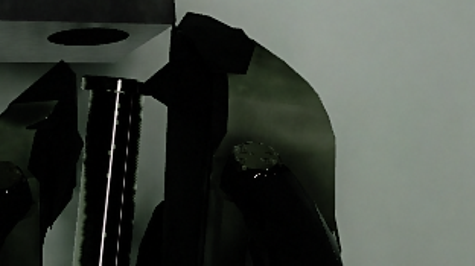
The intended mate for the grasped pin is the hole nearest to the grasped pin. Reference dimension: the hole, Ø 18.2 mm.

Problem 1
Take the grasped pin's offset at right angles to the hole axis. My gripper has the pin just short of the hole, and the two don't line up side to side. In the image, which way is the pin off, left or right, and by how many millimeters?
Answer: Right, 6.3 mm
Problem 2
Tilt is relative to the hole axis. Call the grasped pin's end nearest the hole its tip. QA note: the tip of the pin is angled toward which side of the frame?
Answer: Right
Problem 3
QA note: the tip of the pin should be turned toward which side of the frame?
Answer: Left
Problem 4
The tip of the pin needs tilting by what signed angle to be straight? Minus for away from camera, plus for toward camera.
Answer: -8°
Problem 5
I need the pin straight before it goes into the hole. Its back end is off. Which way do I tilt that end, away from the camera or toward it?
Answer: Toward the camera.
